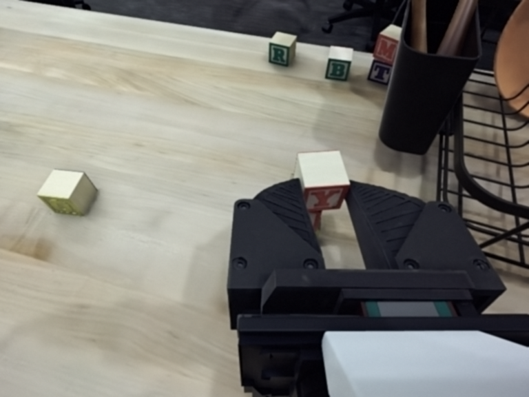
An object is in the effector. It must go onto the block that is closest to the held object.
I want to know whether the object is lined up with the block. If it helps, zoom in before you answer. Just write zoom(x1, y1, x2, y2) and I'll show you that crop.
zoom(250, 150, 370, 270)
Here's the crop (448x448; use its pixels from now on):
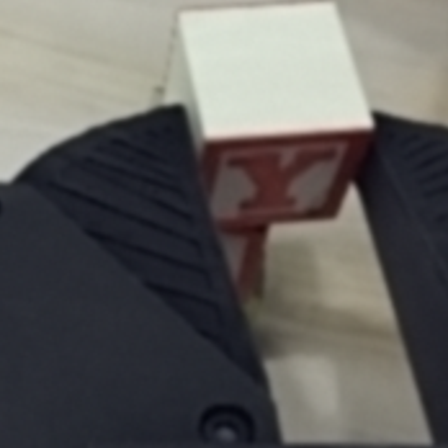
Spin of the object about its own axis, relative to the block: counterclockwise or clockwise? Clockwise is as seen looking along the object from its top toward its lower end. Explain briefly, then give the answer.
Across its lower end, its midline runs from (172, 166) to (318, 155)
Matched to the block, that would run from (173, 144) to (319, 177)
So it's rolled about 21° counterclockwise
So: Counterclockwise
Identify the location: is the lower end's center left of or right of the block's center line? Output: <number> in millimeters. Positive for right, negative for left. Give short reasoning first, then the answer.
Lower end at (245, 161), block at (208, 156)
Gap along the axis ≈ 4.2 mm
Pushed straight on, it lands at (242, 173)
Its miss has a component of 37.0 px right
Scale that way ≈ 5.04 px/mm
Offset = 37.0 / 5.04 = 7.3 mm
So: 7.3
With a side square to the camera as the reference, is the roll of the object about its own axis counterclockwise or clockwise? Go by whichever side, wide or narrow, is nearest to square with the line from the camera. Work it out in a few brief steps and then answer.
Across its lower end, its midline runs from (172, 166) to (318, 155)
Square to the camera, that would run from (174, 141) to (318, 180)
So it's rolled about 24° counterclockwise
So: Counterclockwise
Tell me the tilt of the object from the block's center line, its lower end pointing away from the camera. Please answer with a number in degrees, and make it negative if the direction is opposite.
1
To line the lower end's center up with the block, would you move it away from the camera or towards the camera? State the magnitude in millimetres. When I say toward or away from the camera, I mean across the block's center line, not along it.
Away, 2.3 mm
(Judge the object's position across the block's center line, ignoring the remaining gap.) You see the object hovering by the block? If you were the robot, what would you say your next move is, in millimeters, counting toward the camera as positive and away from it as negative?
-2.3 mm
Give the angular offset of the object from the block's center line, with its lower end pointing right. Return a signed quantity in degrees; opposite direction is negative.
-1
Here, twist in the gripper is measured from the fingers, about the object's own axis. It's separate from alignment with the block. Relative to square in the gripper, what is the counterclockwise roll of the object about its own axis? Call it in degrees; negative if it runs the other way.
5
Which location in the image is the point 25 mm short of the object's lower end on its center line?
(268, 80)
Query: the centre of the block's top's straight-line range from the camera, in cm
23.3 cm
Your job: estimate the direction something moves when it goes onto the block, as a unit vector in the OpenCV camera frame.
[0.00, 0.57, 0.82]
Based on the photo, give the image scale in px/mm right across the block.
5.0
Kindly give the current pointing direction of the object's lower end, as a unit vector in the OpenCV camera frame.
[-0.02, 0.56, 0.83]
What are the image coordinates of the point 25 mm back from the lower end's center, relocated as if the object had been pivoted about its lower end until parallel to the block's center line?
(265, 79)
